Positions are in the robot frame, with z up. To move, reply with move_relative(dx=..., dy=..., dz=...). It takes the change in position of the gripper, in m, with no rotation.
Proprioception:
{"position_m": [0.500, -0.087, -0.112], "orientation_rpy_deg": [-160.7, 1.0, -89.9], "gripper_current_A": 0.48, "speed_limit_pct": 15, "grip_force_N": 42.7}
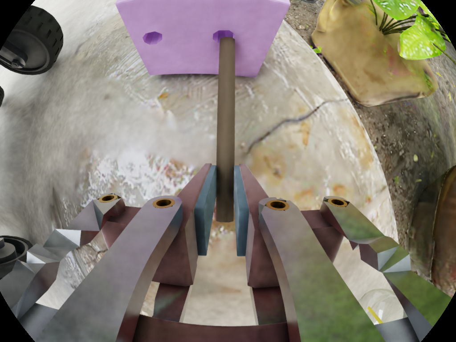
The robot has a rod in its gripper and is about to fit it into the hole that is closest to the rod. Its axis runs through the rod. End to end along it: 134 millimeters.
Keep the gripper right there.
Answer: move_relative(dx=0.000, dy=0.000, dz=0.000)
